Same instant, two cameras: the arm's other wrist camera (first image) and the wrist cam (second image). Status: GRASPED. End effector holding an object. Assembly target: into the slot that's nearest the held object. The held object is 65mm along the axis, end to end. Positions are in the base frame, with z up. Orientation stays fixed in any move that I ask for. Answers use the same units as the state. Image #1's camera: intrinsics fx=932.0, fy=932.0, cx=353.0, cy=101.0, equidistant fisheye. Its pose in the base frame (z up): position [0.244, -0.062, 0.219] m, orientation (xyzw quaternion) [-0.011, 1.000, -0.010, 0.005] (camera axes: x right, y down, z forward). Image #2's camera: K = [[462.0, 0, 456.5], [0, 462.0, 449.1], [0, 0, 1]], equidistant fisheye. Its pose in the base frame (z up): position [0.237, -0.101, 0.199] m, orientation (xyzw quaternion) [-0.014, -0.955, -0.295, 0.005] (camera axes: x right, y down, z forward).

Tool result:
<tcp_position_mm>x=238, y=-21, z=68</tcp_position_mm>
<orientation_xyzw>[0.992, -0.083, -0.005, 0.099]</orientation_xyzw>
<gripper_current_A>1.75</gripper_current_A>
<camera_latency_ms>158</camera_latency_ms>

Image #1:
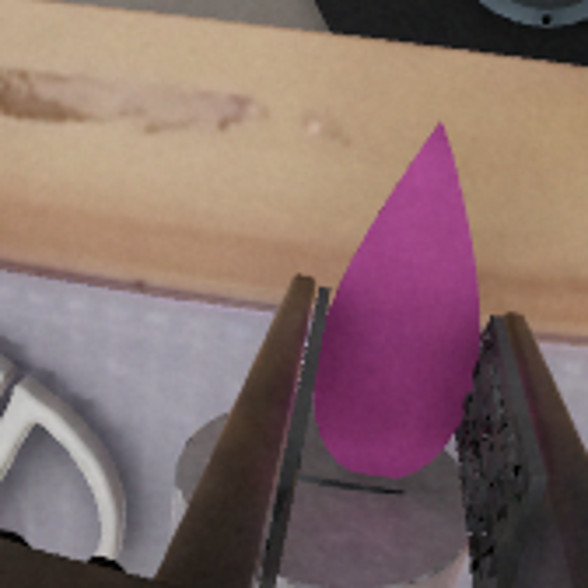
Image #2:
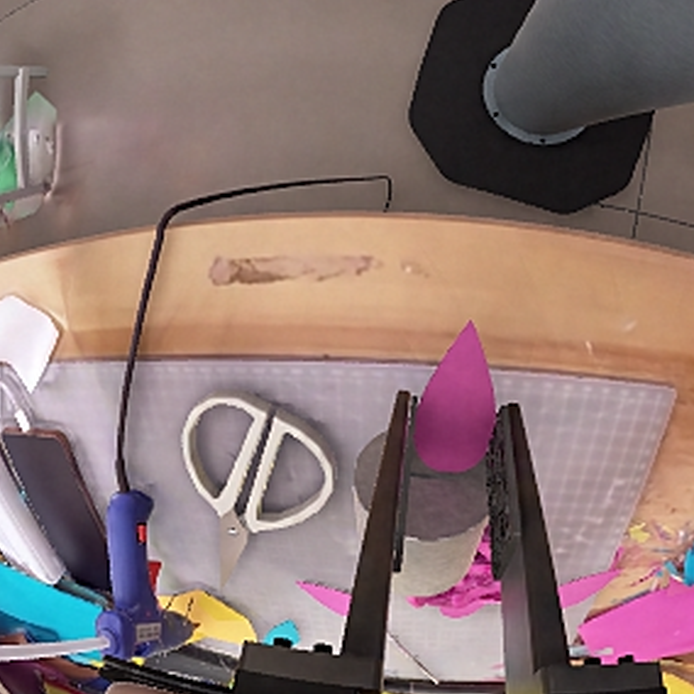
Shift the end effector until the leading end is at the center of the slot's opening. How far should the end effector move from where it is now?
x=8, y=2, z=0
